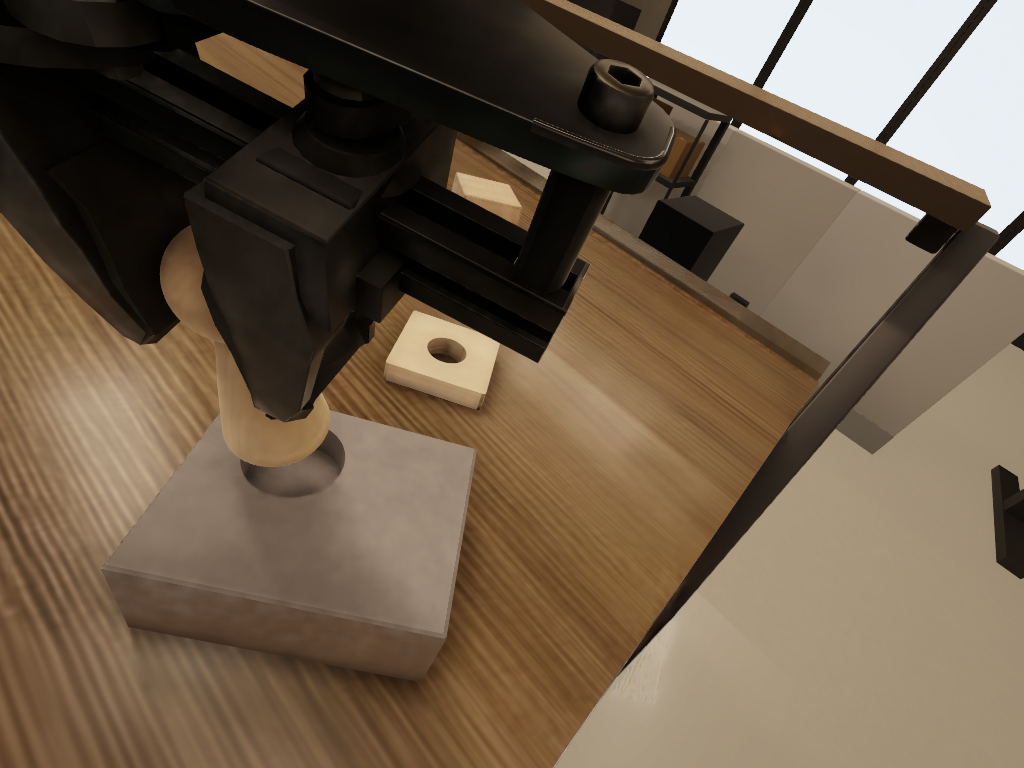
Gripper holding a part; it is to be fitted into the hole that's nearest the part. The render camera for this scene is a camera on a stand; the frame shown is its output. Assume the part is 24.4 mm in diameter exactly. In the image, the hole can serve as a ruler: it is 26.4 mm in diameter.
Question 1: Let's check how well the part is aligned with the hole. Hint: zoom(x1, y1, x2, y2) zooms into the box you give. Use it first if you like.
zoom(120, 350, 340, 570)
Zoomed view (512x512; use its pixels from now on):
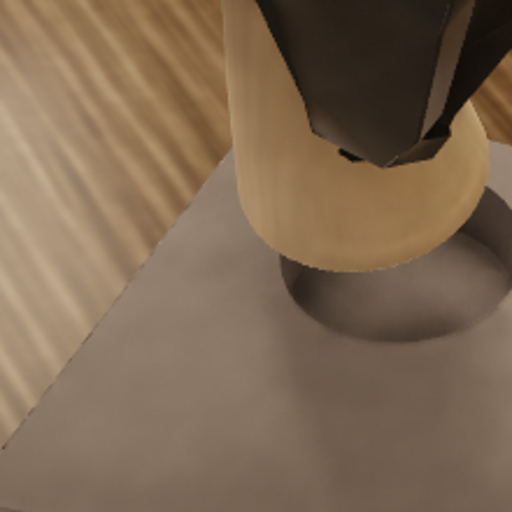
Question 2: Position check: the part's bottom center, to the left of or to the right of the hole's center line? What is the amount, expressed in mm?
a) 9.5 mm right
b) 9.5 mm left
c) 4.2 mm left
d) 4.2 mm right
c
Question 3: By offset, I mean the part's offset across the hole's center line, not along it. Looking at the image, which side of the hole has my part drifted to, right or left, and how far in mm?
Left, 4.2 mm
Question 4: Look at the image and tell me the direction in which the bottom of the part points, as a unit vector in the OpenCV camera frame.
[-0.26, 0.52, 0.81]
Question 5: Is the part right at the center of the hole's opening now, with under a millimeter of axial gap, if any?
No
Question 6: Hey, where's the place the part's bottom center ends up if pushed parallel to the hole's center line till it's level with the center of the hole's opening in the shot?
(367, 261)
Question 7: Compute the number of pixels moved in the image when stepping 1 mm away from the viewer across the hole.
6.7
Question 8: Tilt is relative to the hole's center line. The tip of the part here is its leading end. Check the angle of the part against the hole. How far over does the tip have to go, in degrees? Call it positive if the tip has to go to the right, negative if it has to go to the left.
-7°
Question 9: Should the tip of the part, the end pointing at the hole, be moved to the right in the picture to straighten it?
No
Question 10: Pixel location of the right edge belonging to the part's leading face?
(490, 159)
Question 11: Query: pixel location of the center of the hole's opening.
(407, 247)
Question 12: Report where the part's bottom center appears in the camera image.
(368, 166)
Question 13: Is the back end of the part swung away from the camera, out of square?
No
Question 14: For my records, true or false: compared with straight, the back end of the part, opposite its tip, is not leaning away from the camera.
True
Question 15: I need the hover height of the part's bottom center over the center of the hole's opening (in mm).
16.6
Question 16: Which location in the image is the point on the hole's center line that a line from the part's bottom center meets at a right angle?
(411, 154)
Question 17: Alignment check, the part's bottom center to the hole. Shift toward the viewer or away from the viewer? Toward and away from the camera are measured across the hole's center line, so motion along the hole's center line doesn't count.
Away
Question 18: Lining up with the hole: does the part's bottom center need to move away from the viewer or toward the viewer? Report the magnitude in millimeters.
1.7 mm away
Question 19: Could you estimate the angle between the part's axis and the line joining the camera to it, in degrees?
28
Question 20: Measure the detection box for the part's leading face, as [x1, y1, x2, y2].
[238, 69, 489, 273]
